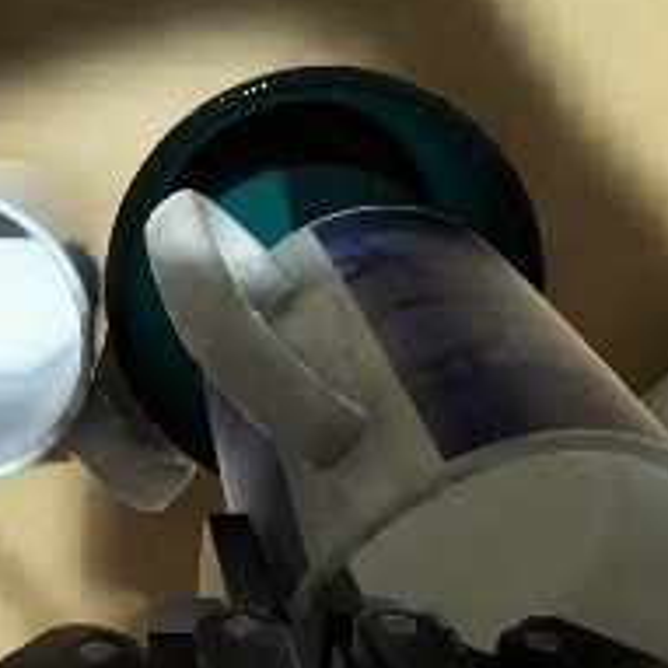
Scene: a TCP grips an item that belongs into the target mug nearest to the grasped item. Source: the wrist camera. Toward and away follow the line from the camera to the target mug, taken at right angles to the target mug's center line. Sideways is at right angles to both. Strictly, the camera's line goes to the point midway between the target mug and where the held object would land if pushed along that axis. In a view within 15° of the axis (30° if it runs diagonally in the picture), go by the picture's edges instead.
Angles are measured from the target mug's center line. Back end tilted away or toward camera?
away
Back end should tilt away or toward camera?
toward
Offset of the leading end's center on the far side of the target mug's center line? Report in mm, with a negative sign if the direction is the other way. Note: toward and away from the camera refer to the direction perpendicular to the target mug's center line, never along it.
15.4
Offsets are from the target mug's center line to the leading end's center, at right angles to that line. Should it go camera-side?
Yes.
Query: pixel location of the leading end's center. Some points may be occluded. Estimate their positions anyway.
(371, 367)
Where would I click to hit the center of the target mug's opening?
(332, 297)
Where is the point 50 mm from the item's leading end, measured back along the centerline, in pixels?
(438, 495)
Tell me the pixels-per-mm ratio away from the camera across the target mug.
4.3
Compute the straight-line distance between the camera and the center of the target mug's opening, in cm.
23.7 cm
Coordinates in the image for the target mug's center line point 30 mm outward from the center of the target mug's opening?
(350, 332)
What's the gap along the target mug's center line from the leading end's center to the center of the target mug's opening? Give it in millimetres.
Unclear from nearly end-on: probably 5 to 29 mm. A side view would settle it.
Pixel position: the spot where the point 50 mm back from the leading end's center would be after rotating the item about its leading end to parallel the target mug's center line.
(413, 451)
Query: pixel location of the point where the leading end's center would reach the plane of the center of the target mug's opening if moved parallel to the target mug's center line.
(364, 354)
